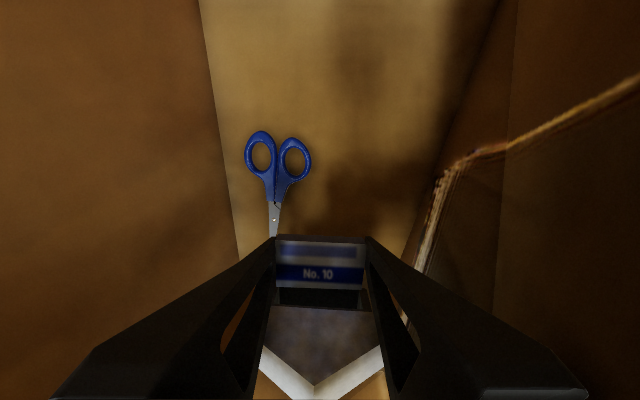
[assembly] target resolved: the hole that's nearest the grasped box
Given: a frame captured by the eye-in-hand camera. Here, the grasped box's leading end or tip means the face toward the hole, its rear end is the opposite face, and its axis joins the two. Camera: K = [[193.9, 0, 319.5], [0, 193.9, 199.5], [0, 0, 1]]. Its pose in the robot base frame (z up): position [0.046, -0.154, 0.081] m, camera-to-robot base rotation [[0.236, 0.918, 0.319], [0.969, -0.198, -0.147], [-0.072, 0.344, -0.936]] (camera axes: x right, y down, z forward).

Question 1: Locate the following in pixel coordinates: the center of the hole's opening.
(318, 296)

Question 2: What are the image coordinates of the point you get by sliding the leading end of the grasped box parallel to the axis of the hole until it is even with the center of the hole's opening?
(318, 293)

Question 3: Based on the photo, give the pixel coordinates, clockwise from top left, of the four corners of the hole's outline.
(278, 285), (359, 289), (363, 309), (273, 304)

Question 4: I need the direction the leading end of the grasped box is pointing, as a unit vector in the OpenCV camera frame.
[-0.05, 0.99, 0.11]

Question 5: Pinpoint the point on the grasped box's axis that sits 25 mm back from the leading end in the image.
(320, 242)

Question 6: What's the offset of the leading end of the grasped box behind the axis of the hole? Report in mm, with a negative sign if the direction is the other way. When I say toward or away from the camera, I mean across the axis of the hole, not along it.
2.2

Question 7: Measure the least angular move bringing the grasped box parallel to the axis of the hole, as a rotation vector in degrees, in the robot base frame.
[4, 13, -1]

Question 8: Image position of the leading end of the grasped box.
(318, 282)

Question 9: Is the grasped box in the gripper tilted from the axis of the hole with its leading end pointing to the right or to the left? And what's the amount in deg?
0 degrees

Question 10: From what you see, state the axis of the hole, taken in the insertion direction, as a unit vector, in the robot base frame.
[0.96, -0.27, 0.00]

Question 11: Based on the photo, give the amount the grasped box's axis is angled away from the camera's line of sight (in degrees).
60 degrees

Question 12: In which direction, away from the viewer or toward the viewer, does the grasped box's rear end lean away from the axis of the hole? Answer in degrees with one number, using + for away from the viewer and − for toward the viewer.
14

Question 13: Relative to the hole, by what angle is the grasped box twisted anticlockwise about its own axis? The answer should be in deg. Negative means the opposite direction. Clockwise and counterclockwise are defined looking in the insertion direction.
2
